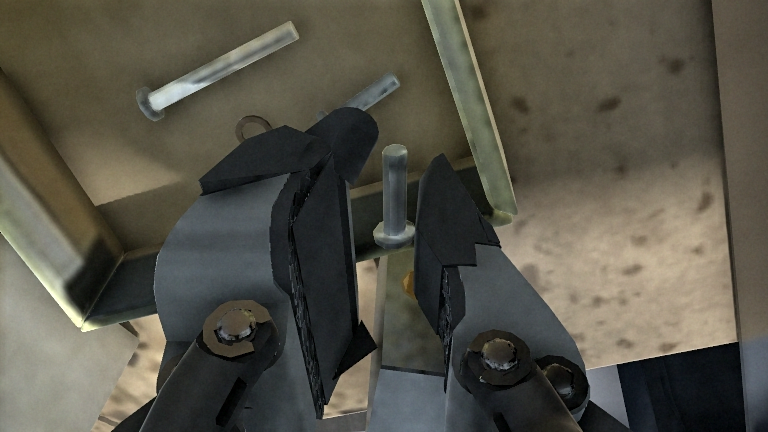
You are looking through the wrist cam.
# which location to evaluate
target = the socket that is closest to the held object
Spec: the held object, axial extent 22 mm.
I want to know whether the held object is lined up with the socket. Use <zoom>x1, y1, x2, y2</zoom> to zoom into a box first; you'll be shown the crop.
<zoom>240, 140, 510, 410</zoom>
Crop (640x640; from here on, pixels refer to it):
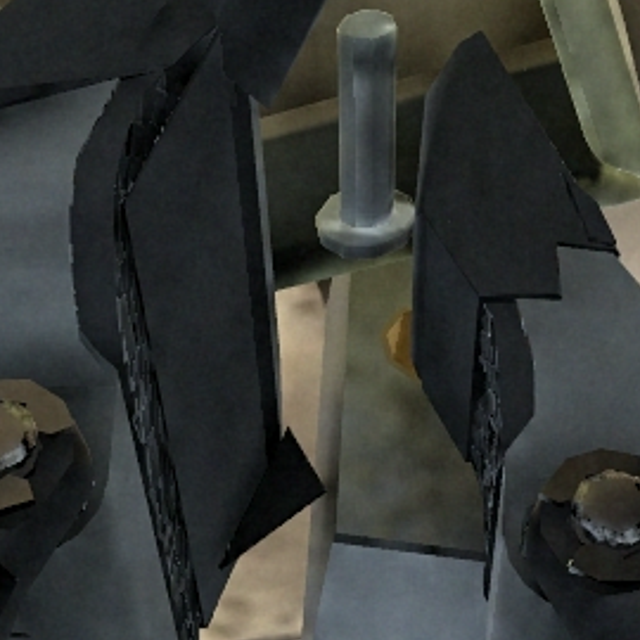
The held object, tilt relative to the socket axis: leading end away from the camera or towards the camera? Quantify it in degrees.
Away, 7°
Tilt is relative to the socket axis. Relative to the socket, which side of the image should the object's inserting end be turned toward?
Left
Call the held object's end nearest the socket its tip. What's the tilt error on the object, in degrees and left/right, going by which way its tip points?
8° right
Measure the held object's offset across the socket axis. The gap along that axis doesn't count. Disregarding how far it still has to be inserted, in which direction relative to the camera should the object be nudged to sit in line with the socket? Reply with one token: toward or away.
toward
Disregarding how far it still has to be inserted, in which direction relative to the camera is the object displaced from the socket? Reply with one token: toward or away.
away
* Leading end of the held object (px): (367, 228)
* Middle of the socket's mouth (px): (449, 343)
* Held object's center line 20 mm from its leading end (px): (367, 51)
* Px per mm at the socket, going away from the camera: 6.4
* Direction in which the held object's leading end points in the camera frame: [0.01, 0.78, 0.63]
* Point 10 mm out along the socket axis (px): (469, 261)
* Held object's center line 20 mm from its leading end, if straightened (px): (402, 42)
